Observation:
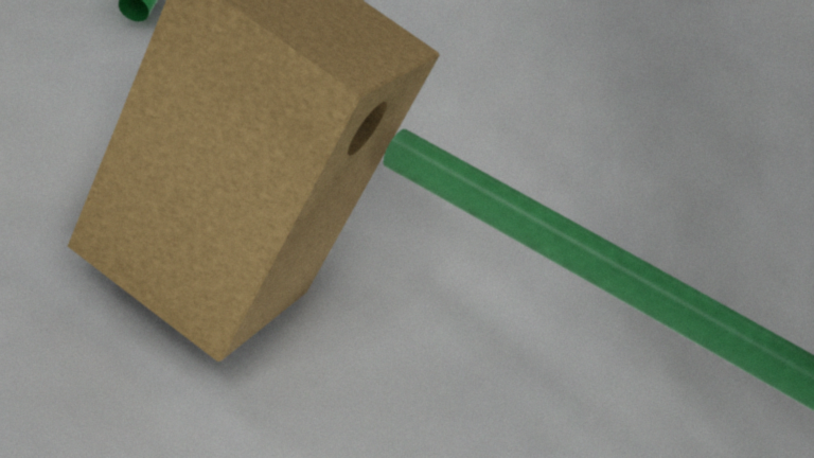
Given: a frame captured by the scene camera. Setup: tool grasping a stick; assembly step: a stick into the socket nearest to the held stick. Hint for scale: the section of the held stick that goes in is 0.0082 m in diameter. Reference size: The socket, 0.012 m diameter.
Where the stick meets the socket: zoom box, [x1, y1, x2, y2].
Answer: [320, 40, 520, 240]
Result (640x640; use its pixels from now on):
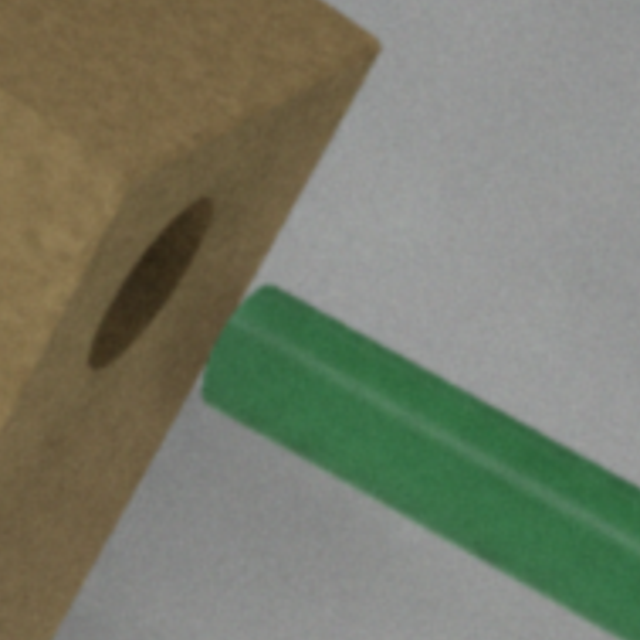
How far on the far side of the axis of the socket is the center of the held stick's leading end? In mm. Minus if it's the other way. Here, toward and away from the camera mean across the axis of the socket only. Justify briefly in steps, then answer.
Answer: Leading end at (241, 345), socket at (151, 284)
Gap along the axis ≈ 5.8 mm
Pushed straight in, it lands at (161, 288)
Its miss has a component of 10.8 px farther from the camera
Scale that way ≈ 3.9 px/mm
Offset = 10.8 / 3.9 = 2.8 mm
So: 2.8
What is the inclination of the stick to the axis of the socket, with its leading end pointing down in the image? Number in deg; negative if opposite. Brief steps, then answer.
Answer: Leading end at (241, 345)
20 mm back along its center line: (529, 512)
If it were straight, that would be at (520, 544)
The difference has a component of 31.4 px up in the image
At about 17.64 px/mm, that's 31.4 / 17.64 = 1.8 mm
Its rear end leans asin(1.8 / 20) = 5° that way, so its leading end points down in the image
So: 5
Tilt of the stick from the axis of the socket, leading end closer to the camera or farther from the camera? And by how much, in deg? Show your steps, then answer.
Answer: If it were straight, the stick would be seen about 79° from end-on
It's seen about 70° from end-on
Its rear end leans 79 - 70 = 9° closer to the camera, so its leading end points farther from the camera
So: Farther, 9°
